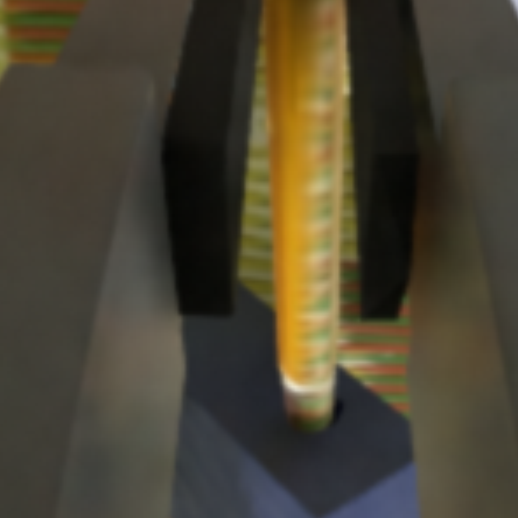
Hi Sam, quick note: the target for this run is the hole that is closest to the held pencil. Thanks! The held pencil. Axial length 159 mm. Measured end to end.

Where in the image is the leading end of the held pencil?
(309, 416)
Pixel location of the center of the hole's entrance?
(314, 409)
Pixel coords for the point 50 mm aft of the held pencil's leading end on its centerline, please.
(305, 170)
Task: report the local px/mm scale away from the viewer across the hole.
4.7
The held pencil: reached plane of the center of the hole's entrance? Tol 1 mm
Yes
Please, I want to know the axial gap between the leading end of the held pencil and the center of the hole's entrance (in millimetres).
0.6 mm
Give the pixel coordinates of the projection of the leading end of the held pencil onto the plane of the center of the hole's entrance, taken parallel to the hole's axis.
(309, 419)
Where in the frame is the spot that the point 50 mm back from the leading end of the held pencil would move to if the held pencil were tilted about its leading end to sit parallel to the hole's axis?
(306, 115)
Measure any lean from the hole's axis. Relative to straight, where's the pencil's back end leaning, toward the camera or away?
It's leaning toward the camera.
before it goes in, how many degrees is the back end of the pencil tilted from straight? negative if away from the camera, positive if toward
+12.4°
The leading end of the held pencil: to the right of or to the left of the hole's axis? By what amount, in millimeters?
Left, 0.7 mm
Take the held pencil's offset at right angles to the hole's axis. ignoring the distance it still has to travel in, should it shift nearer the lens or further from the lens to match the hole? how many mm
further from the lens, 2.1 mm
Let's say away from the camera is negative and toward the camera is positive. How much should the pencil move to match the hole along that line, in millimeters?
-2.1 mm
